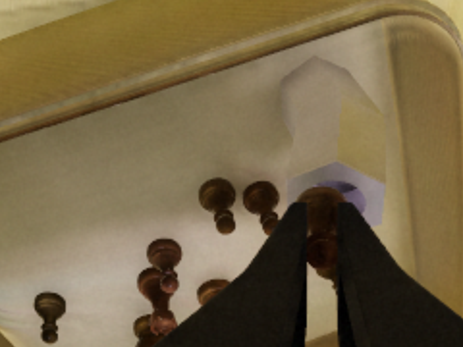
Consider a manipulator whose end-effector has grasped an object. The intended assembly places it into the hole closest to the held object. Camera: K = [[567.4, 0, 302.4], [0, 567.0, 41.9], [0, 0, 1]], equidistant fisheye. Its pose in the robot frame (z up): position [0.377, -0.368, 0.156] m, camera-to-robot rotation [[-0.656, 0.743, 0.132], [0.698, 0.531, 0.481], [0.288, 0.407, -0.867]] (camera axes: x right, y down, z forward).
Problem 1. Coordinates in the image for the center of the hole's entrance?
[335, 203]

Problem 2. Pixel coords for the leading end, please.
[321, 209]

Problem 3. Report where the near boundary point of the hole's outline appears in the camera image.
[337, 180]

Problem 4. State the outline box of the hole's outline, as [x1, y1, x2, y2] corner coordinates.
[304, 180, 365, 224]

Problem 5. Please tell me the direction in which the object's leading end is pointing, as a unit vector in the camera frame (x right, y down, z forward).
[0.03, -0.27, 0.96]

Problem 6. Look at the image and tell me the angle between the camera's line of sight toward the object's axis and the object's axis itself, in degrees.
32.7

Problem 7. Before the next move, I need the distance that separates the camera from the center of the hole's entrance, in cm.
14.5 cm

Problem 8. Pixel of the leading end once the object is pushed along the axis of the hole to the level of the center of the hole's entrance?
[324, 179]

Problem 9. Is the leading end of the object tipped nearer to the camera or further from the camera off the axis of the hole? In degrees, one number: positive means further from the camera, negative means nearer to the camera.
+12.3

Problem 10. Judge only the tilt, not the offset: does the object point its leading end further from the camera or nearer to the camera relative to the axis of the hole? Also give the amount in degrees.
12.3° further

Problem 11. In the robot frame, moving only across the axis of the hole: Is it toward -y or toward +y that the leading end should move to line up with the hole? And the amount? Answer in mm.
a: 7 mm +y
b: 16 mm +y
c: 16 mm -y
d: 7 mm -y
a

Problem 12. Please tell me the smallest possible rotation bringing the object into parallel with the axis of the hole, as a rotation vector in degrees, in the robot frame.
[-5, 11, 4]

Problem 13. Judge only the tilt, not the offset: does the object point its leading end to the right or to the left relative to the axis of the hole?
Left

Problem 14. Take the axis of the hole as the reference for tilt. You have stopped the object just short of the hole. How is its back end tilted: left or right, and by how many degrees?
Right, 3.5°

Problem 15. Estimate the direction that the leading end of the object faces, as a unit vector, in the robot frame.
[-0.10, 0.34, -0.94]

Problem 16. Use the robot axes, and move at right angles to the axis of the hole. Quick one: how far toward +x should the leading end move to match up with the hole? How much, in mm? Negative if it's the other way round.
+4

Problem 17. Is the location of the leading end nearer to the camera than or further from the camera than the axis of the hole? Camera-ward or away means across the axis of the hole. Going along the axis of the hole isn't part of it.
Nearer

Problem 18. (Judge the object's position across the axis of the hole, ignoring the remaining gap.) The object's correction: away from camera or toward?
Away from the camera.
